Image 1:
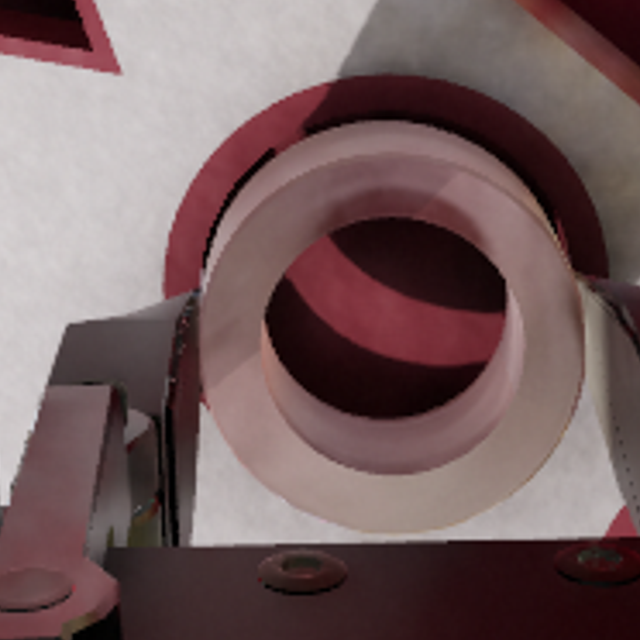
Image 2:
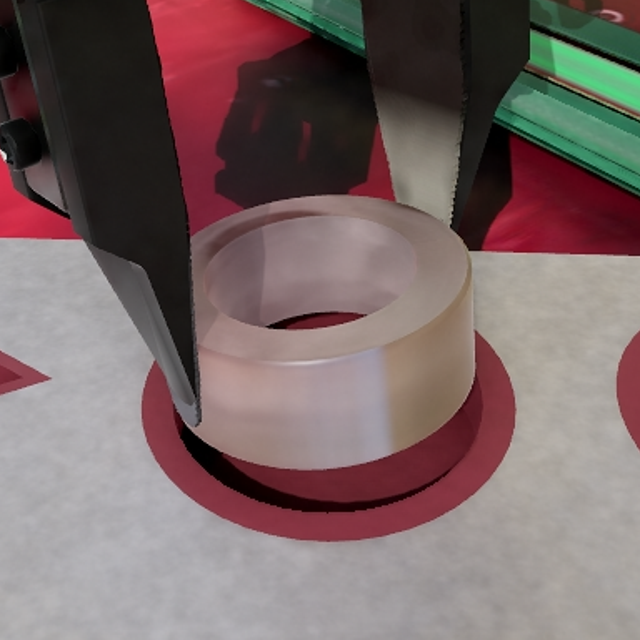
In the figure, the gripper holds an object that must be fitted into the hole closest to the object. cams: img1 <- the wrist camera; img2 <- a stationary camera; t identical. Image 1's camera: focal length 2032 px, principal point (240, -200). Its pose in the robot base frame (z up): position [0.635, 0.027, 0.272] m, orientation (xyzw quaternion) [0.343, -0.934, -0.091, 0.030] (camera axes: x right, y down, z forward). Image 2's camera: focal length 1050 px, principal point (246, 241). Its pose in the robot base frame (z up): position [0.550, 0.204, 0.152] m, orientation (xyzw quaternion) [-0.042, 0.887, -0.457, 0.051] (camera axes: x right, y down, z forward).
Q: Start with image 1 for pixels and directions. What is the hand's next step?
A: Tilt the object's tail end 7° away from the camera, pivoting on its leading end. Then guide it straight in.
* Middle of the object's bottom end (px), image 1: (384, 299)
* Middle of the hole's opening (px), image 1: (385, 286)
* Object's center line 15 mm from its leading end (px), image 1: (391, 342)
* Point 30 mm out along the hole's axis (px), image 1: (403, 410)
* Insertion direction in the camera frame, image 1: [0.01, -0.19, 0.98]
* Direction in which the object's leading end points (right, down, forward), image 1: [0.02, -0.06, 1.00]
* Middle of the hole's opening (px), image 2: (325, 391)
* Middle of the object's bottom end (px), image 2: (321, 368)
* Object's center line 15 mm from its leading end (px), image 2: (310, 278)
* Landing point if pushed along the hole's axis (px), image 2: (322, 391)
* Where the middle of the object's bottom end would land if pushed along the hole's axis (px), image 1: (382, 283)
